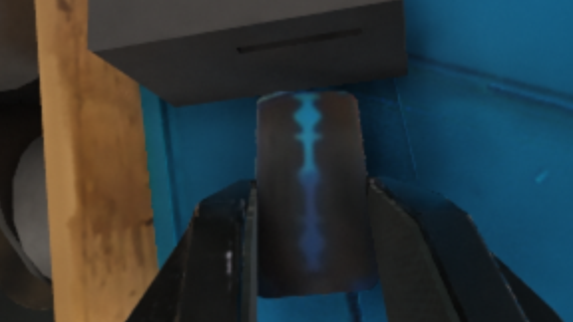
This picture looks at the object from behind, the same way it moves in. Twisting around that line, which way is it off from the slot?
Clockwise.
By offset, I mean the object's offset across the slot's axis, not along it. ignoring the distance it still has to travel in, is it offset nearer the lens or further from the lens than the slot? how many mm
further from the lens, 11 mm
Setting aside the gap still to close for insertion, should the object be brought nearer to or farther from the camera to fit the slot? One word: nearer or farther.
nearer
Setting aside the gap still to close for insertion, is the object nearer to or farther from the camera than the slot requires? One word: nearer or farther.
farther
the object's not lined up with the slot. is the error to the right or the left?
to the right
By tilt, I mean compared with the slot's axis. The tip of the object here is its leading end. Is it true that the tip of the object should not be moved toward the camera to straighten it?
No
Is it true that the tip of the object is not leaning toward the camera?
Yes
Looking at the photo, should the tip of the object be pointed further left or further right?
It should be pointed further left.
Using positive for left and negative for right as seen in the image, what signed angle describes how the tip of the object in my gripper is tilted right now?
-3.0°
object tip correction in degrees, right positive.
-3.0
